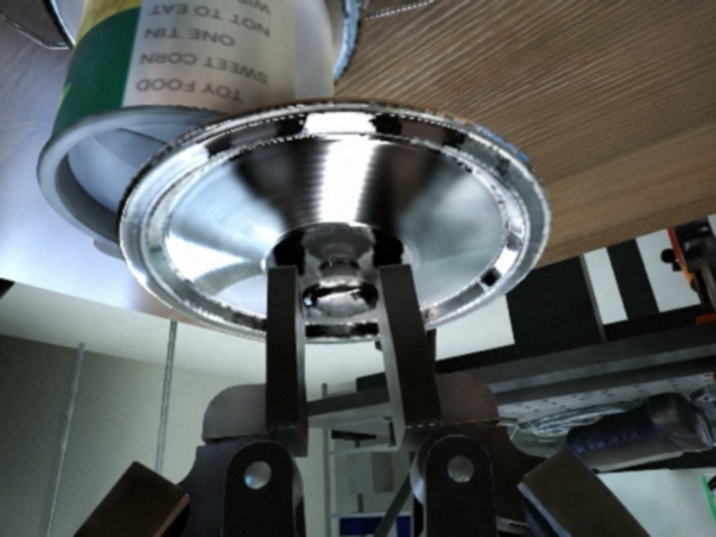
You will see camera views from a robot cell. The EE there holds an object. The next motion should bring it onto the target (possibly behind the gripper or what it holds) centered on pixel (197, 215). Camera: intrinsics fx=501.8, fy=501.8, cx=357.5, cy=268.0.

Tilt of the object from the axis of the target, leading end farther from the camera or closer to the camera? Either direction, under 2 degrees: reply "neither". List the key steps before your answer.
If it were straight, the object would be seen about 64° from end-on
It's seen about 58° from end-on
Its rear end leans 64 - 58 = 6° closer to the camera, so its leading end points farther from the camera
So: farther

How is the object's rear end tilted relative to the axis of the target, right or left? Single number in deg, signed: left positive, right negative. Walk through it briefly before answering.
Leading end at (339, 253)
10 mm back along its center line: (340, 289)
If it were straight, that would be at (340, 291)
The difference has a component of 0.7 px left
At about 4.22 px/mm, that's 0.7 / 4.22 = 0.2 mm
Its rear end leans asin(0.2 / 10) = 1° that way, so its leading end points right
So: 1

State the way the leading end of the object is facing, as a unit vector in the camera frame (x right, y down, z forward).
[-0.05, -0.86, 0.51]

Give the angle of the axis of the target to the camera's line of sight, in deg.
60 degrees

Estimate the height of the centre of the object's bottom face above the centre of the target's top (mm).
7.9 mm

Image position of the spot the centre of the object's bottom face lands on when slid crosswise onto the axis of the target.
(194, 245)
